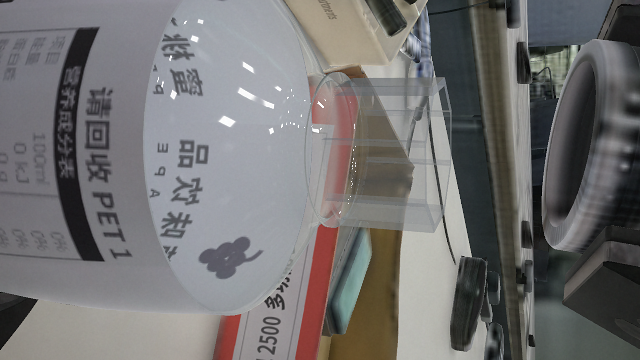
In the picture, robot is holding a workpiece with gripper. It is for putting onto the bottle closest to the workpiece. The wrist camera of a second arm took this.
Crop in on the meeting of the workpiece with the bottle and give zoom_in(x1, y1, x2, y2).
zoom_in(320, 0, 640, 320)
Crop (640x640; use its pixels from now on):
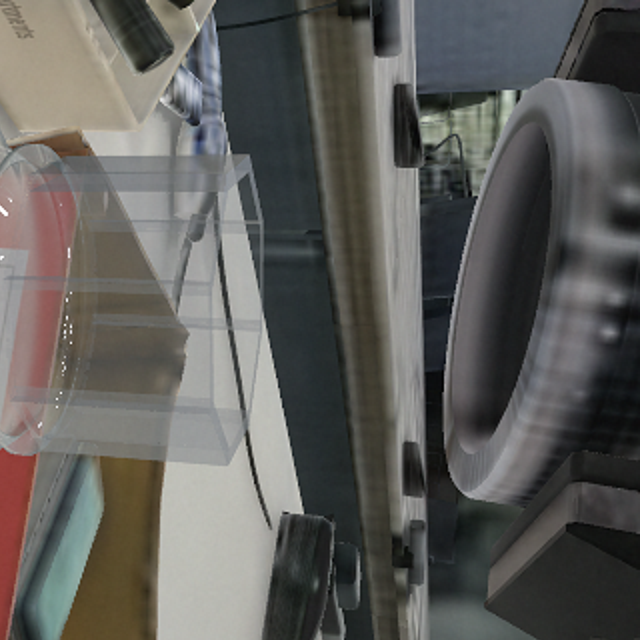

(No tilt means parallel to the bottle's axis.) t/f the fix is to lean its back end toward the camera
true

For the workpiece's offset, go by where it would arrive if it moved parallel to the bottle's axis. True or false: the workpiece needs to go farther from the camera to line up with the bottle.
True

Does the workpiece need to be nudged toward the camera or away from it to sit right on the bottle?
Away from it

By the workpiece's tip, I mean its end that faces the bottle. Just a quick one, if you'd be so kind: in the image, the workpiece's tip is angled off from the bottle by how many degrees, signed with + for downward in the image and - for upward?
-7°

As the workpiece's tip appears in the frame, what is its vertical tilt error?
Tip tilted up
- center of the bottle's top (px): [240, 310]
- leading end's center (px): [496, 291]
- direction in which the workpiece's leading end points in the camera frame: [-0.97, -0.16, 0.16]

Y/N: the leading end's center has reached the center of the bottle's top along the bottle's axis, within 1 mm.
no
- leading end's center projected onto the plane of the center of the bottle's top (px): [234, 284]
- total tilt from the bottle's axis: 14 degrees
